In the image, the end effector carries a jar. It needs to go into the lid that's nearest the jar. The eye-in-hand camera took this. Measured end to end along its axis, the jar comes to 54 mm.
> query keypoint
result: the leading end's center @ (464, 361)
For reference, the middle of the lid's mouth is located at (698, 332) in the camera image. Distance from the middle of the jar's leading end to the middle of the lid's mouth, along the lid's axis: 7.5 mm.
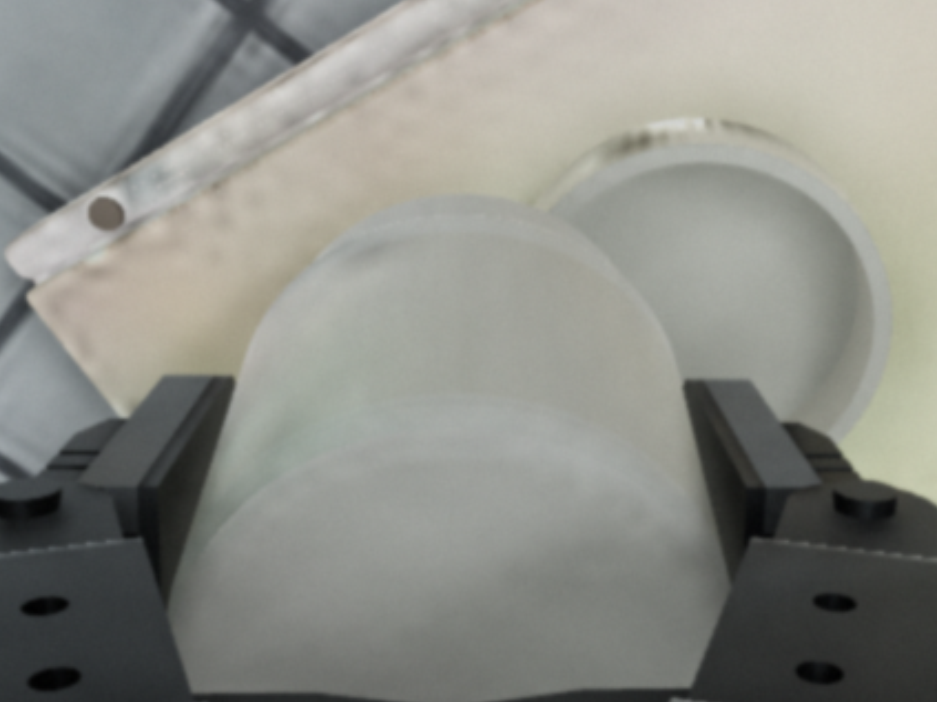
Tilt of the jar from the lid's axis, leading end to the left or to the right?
left
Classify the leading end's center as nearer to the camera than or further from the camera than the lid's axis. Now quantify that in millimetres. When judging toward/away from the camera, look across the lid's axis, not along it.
further, 1.0 mm
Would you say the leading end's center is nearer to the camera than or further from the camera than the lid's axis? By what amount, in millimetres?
further, 1.0 mm
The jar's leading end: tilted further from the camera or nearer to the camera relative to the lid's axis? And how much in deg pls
nearer, 5 degrees
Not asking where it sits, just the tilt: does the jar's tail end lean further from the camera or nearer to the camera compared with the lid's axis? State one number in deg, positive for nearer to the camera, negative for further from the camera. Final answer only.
-5
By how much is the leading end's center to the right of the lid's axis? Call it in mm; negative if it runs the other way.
-27.5
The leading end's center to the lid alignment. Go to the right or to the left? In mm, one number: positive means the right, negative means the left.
27.5
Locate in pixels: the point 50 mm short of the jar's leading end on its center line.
(455, 641)
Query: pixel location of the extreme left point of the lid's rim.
(520, 329)
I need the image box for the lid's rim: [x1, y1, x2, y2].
[522, 162, 873, 487]
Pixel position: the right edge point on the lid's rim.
(875, 334)
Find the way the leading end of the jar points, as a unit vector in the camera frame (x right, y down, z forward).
[-0.07, -0.43, 0.90]
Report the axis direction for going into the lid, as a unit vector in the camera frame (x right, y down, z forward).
[-0.01, -0.36, 0.93]
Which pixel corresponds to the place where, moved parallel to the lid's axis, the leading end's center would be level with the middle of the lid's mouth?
(469, 336)
